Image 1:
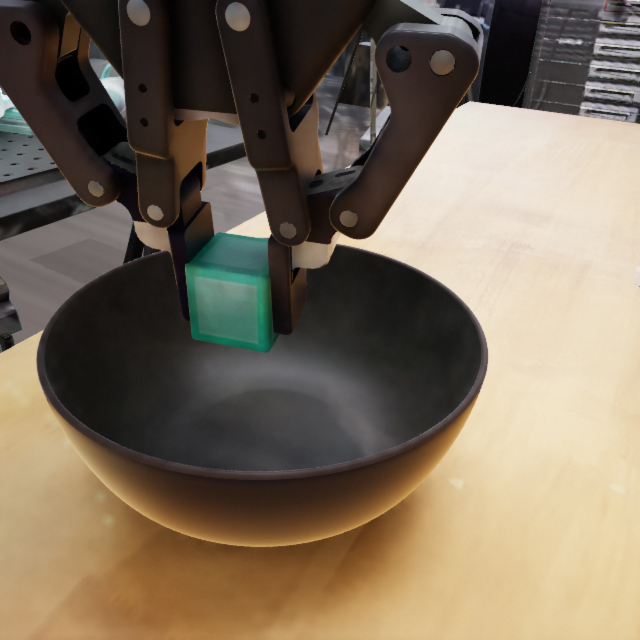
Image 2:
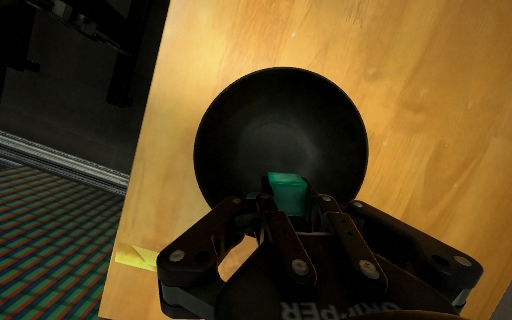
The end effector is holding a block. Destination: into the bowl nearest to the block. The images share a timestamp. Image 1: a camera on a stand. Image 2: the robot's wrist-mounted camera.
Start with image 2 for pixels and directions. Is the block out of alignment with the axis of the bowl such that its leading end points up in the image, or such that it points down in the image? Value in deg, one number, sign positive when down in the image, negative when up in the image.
-2.3

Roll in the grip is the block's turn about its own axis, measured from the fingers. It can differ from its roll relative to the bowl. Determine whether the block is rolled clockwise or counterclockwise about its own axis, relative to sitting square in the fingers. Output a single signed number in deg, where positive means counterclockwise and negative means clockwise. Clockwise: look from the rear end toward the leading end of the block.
-1.7

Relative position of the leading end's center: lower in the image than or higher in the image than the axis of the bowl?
lower

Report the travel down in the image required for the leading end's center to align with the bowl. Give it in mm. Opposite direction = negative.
-22.9

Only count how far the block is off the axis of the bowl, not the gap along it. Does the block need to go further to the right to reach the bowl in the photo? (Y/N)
Y

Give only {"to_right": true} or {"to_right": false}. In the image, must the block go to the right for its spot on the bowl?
{"to_right": true}
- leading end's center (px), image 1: [243, 326]
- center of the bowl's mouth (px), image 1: [268, 320]
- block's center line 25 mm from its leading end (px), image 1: [241, 264]
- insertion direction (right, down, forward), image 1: [-0.04, 0.86, 0.50]
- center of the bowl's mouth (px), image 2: [282, 160]
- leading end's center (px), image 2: [280, 186]
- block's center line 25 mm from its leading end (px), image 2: [286, 197]
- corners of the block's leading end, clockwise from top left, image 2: [267, 171], [297, 173], [294, 201], [264, 199]
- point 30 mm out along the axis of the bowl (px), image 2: [289, 166]
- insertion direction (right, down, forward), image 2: [-0.05, -0.16, 0.99]
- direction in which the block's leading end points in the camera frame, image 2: [-0.05, -0.20, 0.98]
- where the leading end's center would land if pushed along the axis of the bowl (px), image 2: [279, 183]
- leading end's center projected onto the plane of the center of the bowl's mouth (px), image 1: [244, 350]

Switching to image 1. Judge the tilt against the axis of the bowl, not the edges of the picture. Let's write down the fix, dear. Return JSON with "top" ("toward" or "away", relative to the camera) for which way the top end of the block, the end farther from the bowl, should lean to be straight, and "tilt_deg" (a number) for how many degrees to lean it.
{"top": "away", "tilt_deg": 2.2}

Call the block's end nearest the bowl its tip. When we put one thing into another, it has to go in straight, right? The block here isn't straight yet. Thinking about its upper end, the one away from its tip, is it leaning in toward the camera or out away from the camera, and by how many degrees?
In toward the camera, 2.2 degrees.
